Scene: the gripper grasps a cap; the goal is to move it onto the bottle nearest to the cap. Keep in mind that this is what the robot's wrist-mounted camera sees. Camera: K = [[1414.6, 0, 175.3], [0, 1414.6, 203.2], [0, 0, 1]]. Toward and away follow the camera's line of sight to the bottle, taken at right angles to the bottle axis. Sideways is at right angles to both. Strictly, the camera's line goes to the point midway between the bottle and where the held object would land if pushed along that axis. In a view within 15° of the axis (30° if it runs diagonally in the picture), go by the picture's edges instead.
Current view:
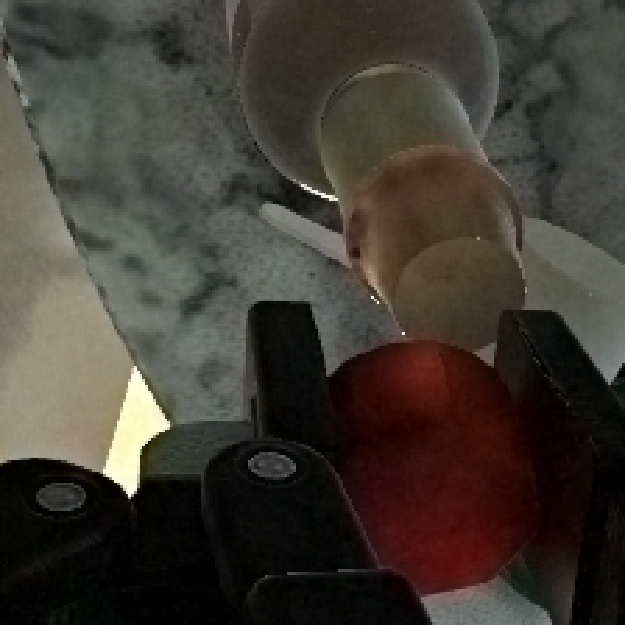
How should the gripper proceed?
Tilt the cap's rear end 3.0° to the right and 5.7° nearer to the camera, pivoting on its leading end. Move the cap 11.2 mm to the right and 4.9 mm further from the camera. Then guide it straight on.
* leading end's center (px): (408, 427)
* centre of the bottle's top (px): (459, 297)
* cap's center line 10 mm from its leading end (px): (421, 487)
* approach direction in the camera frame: [-0.01, -0.41, 0.91]
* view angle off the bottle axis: 30.3°
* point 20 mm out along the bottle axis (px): (491, 374)
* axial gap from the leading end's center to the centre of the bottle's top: 32.4 mm
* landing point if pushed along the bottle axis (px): (369, 294)
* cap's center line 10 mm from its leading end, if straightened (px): (423, 479)
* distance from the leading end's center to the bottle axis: 12.2 mm
